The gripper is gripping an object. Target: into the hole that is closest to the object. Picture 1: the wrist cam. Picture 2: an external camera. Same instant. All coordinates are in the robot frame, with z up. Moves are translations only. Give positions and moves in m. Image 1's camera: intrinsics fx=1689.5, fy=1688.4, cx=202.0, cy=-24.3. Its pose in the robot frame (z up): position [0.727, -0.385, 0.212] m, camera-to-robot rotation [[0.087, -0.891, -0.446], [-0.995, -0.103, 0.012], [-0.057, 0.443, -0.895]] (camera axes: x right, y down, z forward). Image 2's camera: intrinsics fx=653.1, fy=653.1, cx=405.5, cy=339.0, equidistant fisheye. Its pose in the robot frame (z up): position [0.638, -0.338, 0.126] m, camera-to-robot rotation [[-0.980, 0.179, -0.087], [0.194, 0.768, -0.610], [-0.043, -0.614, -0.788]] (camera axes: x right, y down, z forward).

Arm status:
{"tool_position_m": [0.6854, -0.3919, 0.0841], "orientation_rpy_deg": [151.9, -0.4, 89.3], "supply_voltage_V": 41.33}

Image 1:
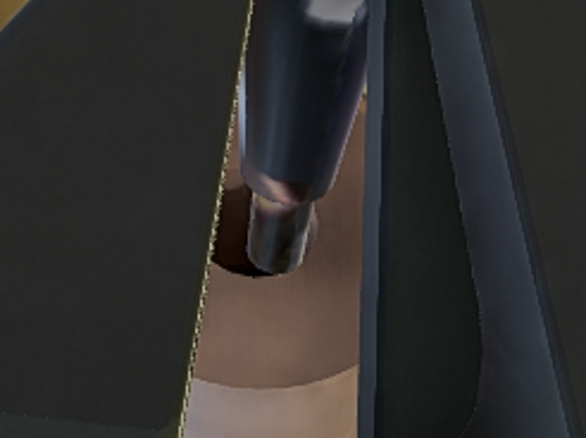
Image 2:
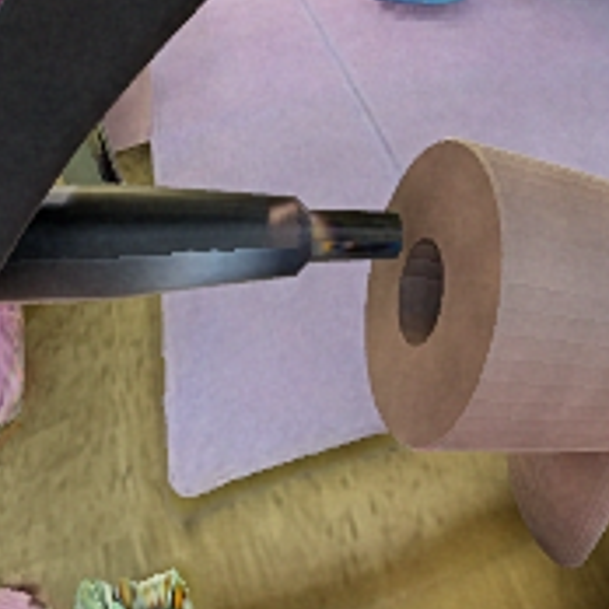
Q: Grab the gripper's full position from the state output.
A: [0.6854, -0.3919, 0.0841]
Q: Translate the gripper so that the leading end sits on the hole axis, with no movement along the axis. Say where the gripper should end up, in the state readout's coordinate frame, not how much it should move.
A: [0.6880, -0.3897, 0.0784]
